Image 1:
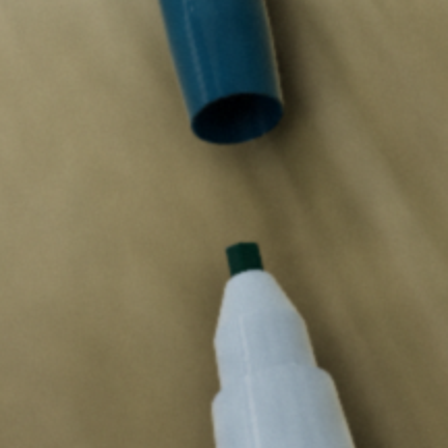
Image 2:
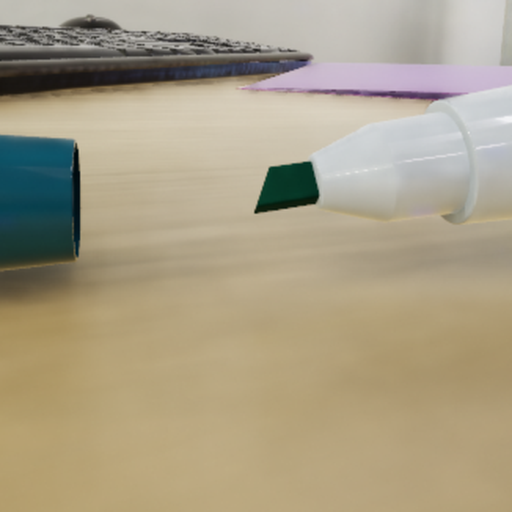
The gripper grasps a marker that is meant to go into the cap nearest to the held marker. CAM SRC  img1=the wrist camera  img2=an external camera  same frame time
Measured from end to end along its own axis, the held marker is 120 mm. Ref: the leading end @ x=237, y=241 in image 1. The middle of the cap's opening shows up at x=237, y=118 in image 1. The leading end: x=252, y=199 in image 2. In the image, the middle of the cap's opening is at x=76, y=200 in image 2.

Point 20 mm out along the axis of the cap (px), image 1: x=264, y=238
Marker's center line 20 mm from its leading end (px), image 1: x=264, y=368
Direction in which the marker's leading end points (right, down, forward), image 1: [-0.23, -0.74, 0.63]
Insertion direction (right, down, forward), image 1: [-0.23, -0.81, 0.53]
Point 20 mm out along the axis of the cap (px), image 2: x=251, y=195
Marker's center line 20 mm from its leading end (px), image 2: x=412, y=174
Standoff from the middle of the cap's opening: 1.94 cm
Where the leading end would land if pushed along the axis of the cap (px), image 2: x=74, y=204
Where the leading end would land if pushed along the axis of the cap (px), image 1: x=212, y=125

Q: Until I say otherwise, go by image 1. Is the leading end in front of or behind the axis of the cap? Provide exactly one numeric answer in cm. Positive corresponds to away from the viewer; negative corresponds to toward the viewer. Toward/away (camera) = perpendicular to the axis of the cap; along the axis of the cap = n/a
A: 0.02

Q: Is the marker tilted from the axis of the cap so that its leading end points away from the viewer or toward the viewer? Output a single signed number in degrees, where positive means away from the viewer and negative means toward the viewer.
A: 7.1

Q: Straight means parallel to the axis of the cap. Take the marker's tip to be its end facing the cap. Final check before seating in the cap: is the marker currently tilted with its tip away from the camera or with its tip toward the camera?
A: It is tilted with its tip 7.1° away from the camera.

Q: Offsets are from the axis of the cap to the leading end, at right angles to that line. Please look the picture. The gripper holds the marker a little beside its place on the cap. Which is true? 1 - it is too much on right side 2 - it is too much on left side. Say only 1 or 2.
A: 2

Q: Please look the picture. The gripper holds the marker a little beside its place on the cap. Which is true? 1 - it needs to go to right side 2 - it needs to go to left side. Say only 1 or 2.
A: 1

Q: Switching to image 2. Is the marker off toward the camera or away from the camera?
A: toward the camera

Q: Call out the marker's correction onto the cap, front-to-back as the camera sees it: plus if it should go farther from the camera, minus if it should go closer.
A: +3.7 mm
